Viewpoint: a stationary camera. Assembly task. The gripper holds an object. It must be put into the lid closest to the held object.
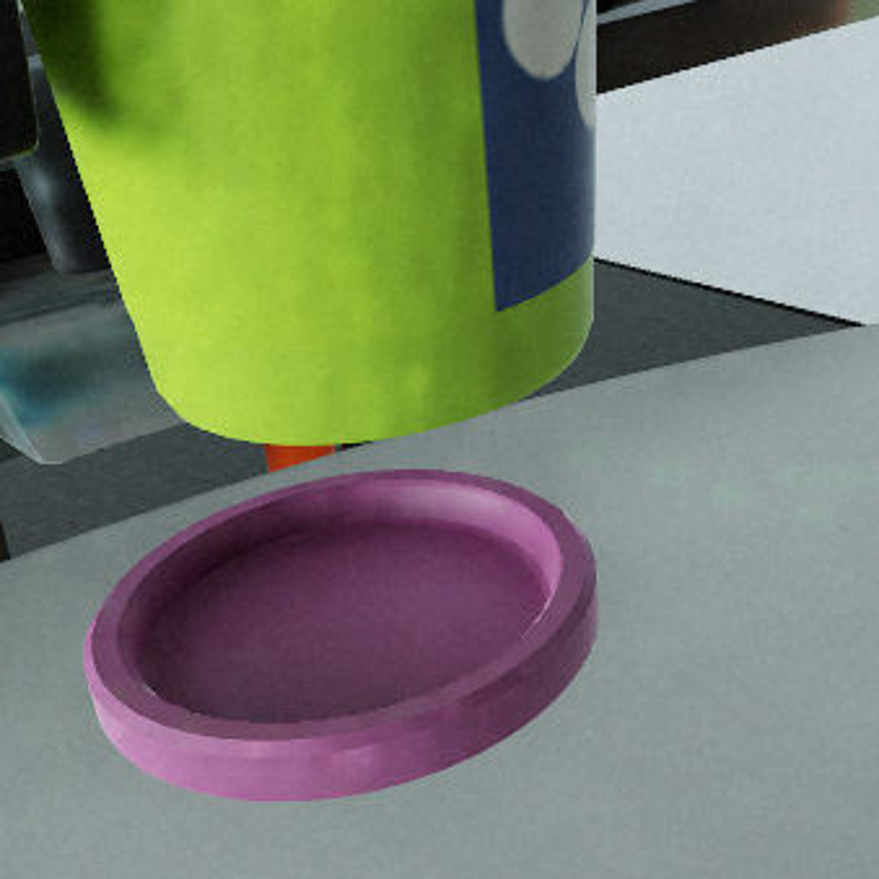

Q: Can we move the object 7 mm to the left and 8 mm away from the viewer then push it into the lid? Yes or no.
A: Yes. It's already straight, so go ahead.
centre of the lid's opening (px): [341, 584]
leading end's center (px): [378, 351]
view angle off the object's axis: 69 degrees
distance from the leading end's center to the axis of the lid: 10 mm
